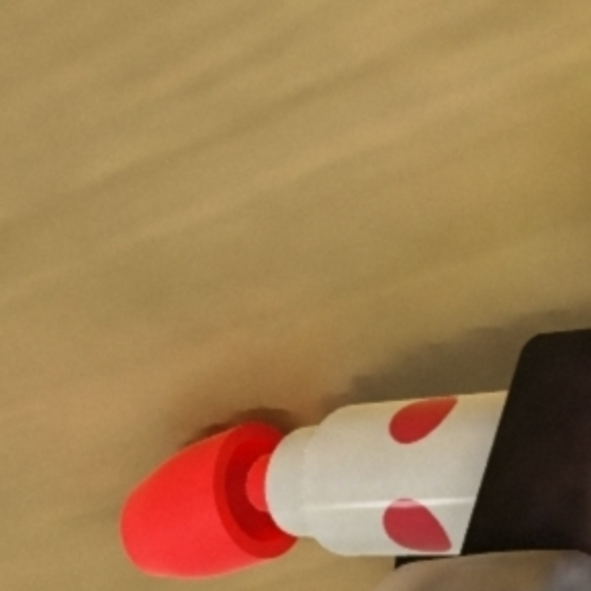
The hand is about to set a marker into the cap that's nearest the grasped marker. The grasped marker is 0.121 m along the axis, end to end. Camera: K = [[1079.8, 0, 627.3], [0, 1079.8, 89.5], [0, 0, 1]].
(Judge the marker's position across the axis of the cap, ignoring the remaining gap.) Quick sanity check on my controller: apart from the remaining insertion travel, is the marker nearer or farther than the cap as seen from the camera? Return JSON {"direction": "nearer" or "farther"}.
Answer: {"direction": "nearer"}
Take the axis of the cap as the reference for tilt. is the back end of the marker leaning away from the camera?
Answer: no
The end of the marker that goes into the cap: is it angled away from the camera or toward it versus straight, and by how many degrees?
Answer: Away from the camera, 8°
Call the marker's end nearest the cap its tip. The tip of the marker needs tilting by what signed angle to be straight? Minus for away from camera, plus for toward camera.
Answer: +8°
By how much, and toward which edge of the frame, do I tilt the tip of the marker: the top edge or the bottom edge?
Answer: 12° toward the bottom edge
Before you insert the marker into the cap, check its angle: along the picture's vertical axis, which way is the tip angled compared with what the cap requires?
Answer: Up
